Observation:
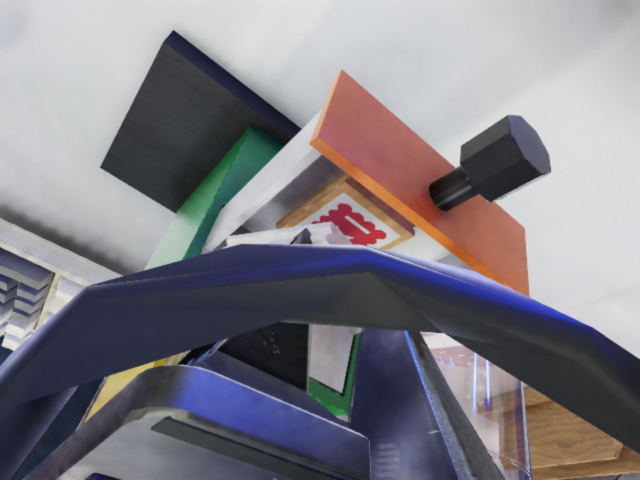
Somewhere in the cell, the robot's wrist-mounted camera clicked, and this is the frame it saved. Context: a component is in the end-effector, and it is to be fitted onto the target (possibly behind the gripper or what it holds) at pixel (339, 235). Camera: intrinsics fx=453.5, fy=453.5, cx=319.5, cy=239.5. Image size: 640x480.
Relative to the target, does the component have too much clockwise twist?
Yes.
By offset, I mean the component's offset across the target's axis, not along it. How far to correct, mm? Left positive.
-8 mm
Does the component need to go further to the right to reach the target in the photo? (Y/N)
Y
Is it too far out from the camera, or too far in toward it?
Too far in toward the camera, 9 mm.
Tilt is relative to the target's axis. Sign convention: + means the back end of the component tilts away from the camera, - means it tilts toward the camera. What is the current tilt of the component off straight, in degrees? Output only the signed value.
+9
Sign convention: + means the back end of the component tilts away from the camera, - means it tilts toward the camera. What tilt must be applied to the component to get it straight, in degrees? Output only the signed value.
-9
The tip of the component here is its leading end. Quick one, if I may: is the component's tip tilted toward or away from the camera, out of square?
Toward
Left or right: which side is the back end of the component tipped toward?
Left
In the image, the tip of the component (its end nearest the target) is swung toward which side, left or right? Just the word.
right
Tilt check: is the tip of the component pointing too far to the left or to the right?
right
